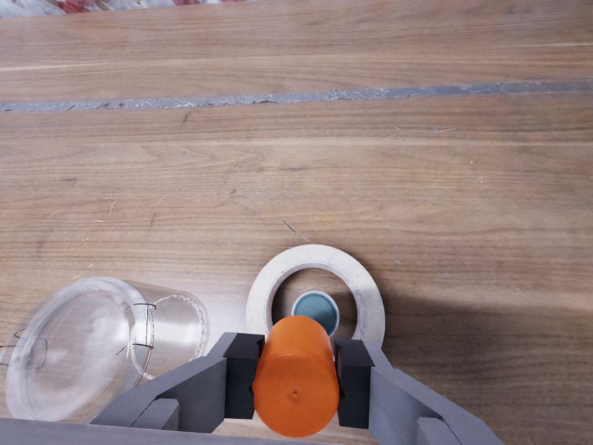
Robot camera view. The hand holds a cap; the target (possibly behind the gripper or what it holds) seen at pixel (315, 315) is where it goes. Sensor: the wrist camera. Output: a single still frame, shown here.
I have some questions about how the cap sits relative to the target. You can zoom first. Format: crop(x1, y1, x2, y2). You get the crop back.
crop(180, 235, 390, 445)
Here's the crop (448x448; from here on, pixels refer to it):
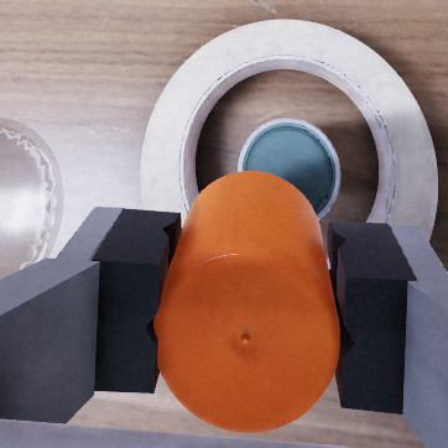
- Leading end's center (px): [251, 239]
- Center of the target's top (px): [288, 171]
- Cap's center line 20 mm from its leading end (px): [246, 319]
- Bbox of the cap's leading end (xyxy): [182, 170, 321, 309]
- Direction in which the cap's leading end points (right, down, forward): [0.04, 0.00, 1.00]
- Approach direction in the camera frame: [0.08, 0.37, 0.93]
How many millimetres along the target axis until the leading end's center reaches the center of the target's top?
Can't tell exactly from nearly end-on: probably 8 to 21 mm. A side view would settle it.
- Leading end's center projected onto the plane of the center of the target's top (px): [257, 226]
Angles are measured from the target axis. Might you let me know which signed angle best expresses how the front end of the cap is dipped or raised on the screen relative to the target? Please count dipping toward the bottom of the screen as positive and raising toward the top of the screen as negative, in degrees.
-22°
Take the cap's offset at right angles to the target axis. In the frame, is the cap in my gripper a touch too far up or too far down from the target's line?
down
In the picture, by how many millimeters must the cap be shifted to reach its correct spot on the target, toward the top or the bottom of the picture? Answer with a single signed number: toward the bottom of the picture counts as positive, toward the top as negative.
-11.5 mm
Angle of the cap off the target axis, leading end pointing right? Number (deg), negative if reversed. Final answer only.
-2
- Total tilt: 22°
